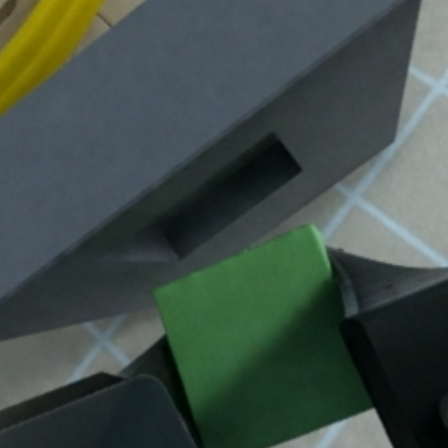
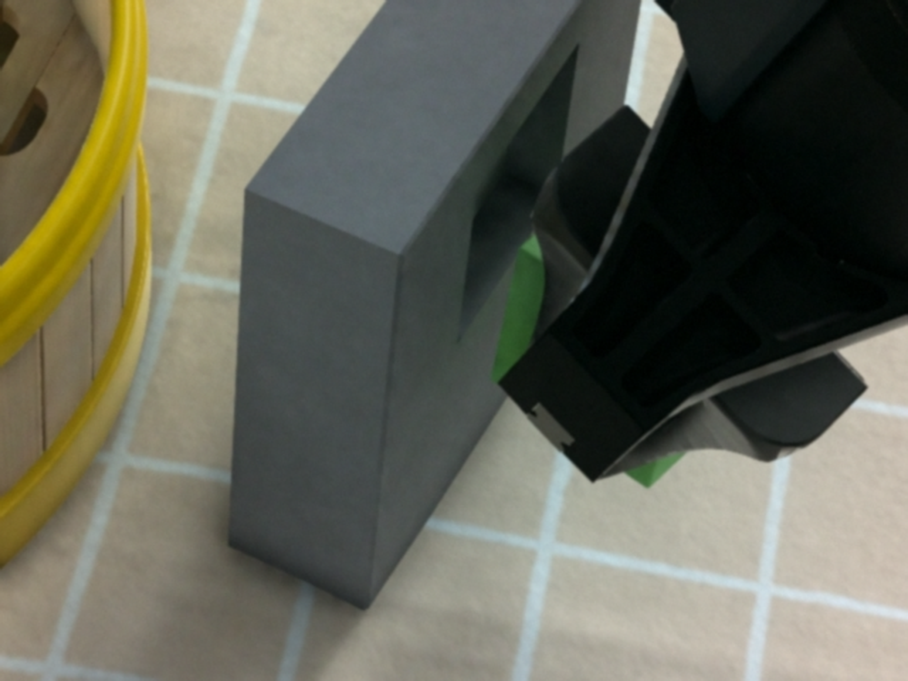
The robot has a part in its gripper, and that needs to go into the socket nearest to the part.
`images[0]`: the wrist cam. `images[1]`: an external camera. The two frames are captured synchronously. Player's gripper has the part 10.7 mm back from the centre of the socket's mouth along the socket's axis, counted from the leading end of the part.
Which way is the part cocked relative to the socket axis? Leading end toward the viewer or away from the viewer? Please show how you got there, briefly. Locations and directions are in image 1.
If it were straight, the part would be seen about 81° from end-on
It's seen about 86° from end-on
Its back end leans 86 - 81 = 5° away from the viewer, so its leading end points toward the viewer
Answer: toward
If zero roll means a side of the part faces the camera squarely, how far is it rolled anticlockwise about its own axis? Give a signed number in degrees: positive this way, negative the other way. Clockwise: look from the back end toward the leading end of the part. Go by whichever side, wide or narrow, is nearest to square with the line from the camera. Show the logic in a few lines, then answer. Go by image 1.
Across its leading end, its midline runs from (177, 285) to (316, 226)
Square to the camera, that would run from (174, 285) to (315, 228)
So it's rolled about 11° anticlockwise
Answer: 11
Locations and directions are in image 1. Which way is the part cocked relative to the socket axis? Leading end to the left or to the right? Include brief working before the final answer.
Leading end at (245, 256)
30 mm back along its center line: (297, 388)
If it were straight, that would be at (323, 376)
The difference has a component of 29.1 px to the left
At about 4.78 px/mm, that's 29.1 / 4.78 = 6.1 mm
Its back end leans asin(6.1 / 30) = 12° that way, so its leading end points to the right
Answer: right
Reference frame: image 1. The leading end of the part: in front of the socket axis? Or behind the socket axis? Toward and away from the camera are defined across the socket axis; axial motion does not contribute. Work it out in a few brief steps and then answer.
Image 1: leading end at (245, 256), socket at (216, 209)
Image 2: leading end at (564, 260), socket at (517, 194)
Let g be the gap along the axis, d the offset away from image 1's camera, and s the offset to the right in image 1
s ≈ -0.3 mm
In image 1 it looks 12.7 mm out along the axis: 0.96 g + 0.26 d = 12.7
In image 2 it looks 7.4 mm across the axis (down is positive): 0.8 d - 0.6 s = 7.4
Solving: g = 10.8 mm, d = 9.0 mm
Answer: behind
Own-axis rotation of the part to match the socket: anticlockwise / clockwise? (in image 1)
anticlockwise
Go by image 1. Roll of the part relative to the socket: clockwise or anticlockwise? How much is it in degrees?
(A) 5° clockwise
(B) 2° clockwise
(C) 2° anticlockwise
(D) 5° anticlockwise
B
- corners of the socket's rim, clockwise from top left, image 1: (95, 262), (272, 130), (303, 170), (179, 261)
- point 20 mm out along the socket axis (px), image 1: (268, 288)
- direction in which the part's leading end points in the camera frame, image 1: [-0.37, -0.90, 0.22]
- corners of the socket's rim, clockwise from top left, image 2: (579, 40), (556, 195), (456, 345), (475, 192)
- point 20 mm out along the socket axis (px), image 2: (625, 239)
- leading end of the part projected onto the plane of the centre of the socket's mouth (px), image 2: (507, 236)
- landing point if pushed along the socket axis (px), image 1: (220, 218)
